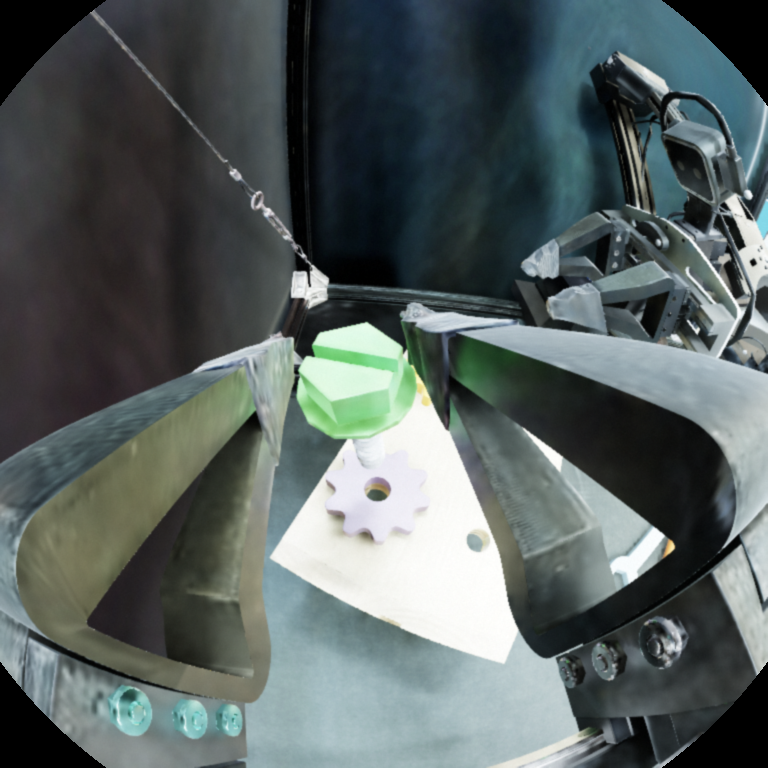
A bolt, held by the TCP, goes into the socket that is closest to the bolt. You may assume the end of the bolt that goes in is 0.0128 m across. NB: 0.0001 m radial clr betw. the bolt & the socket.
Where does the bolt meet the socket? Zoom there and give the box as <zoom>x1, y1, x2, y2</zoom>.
<zoom>300, 350, 490, 540</zoom>
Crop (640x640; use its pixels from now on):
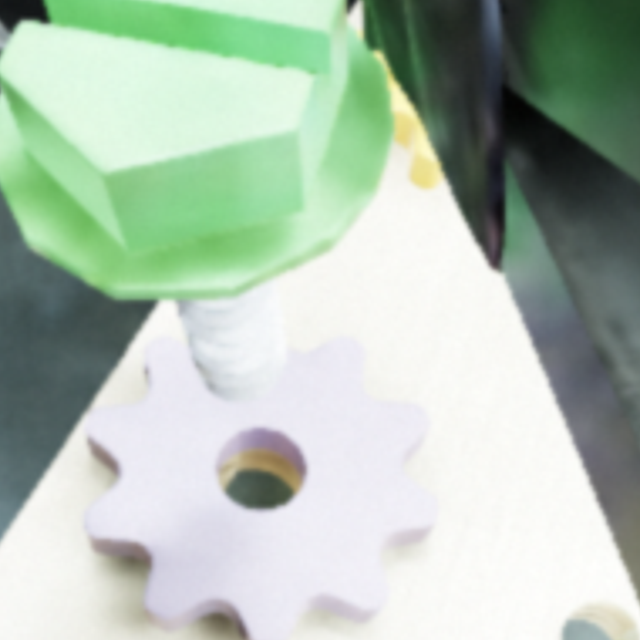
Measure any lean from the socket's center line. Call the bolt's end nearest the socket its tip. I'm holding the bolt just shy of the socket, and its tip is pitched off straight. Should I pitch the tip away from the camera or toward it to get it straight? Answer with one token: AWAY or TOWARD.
TOWARD
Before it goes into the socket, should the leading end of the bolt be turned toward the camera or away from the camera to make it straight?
toward
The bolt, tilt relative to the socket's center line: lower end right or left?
right
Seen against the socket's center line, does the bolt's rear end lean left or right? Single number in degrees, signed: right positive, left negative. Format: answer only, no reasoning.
-7
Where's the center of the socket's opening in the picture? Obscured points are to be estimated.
[261, 468]
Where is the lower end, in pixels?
[241, 361]
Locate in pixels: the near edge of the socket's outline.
[257, 510]
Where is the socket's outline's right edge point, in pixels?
[306, 472]
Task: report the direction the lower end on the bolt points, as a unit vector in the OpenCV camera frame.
[0.06, 0.60, 0.80]
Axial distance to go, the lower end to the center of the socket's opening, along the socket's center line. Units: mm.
35.3 mm
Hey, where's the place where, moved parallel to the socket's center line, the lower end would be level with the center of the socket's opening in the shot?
[233, 469]
